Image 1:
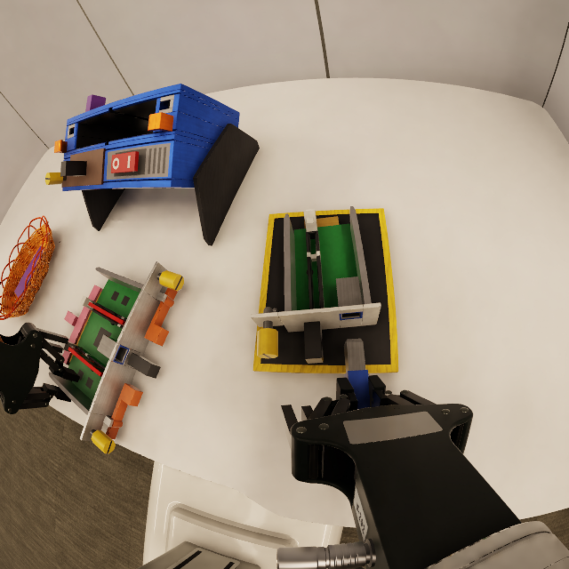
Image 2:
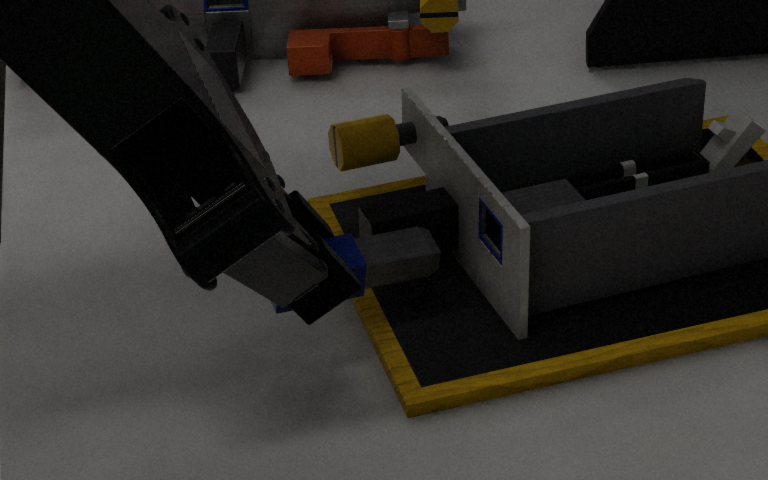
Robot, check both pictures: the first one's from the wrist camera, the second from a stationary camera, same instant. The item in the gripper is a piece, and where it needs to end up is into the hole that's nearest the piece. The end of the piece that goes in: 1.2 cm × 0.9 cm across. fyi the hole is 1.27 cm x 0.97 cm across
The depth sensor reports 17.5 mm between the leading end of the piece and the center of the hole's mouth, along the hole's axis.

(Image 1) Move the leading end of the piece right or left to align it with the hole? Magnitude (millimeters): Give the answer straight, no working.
Right, 0.2 mm

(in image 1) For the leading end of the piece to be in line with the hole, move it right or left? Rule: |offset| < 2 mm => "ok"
ok

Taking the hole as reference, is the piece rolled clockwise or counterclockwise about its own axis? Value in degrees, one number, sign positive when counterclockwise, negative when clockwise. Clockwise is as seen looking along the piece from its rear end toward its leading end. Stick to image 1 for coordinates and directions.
-12

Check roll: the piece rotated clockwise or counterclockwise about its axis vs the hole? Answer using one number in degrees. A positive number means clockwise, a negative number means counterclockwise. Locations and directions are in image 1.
12

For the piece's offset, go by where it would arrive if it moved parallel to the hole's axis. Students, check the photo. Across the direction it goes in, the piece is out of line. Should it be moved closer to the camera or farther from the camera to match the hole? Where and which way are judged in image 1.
Closer

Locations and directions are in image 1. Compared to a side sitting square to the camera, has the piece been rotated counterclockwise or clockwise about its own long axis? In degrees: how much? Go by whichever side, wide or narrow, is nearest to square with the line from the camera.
Can't tell exactly from this view: probably between 22° clockwise and 6° counterclockwise. I'd look again from closer, or from another side.

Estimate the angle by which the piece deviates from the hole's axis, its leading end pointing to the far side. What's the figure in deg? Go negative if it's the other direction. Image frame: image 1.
2
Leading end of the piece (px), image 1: (353, 340)
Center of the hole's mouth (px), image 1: (351, 316)
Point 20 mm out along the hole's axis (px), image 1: (353, 342)
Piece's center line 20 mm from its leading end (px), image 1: (355, 367)
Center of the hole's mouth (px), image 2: (489, 231)
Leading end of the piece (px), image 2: (433, 249)
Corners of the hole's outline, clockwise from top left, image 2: (480, 204), (499, 227), (499, 258), (480, 235)
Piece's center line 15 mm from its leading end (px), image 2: (384, 258)
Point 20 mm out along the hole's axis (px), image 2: (425, 245)
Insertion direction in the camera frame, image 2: [0.94, -0.21, 0.28]
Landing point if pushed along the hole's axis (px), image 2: (489, 236)
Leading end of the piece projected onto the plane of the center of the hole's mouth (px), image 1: (350, 317)
